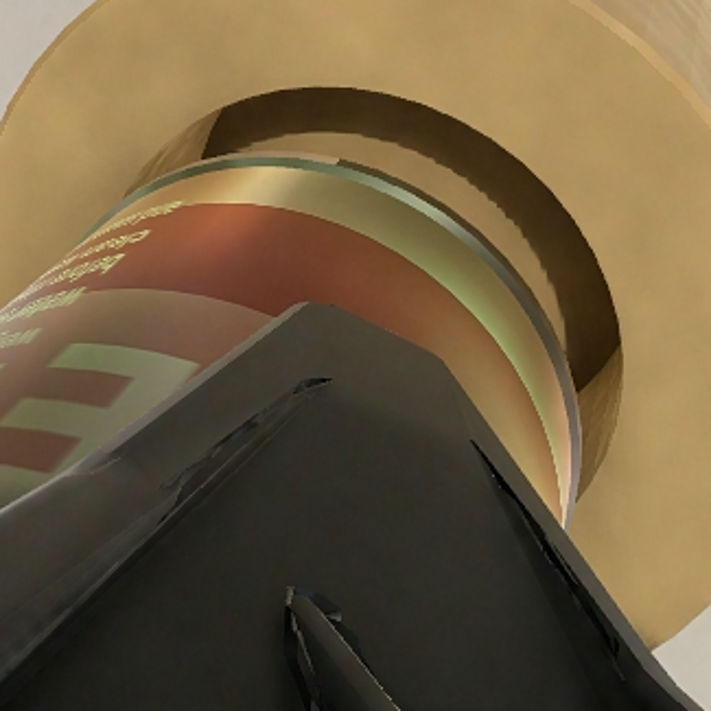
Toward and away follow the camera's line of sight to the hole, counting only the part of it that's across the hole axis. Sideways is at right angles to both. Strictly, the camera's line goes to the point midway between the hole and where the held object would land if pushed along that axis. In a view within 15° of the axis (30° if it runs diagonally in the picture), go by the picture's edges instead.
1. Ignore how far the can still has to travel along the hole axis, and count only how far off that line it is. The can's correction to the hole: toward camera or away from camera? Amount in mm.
Toward camera, 2.6 mm.
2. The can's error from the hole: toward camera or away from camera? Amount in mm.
Away from camera, 2.6 mm.
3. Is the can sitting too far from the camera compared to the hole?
Yes
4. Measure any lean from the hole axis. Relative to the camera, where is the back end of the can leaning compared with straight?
Toward the camera
